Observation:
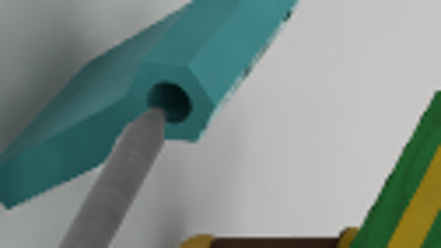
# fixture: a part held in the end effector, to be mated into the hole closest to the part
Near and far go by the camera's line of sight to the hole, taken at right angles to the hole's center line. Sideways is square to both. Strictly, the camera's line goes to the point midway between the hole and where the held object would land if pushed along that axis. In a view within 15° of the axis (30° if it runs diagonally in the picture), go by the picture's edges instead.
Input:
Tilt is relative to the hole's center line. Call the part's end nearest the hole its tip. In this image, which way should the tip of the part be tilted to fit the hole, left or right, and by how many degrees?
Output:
Right, 6 degrees
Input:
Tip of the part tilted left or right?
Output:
Left
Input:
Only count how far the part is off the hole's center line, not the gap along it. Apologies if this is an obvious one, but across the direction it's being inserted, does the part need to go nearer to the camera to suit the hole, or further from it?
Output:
further
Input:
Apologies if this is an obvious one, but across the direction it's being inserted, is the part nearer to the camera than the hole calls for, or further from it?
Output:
nearer
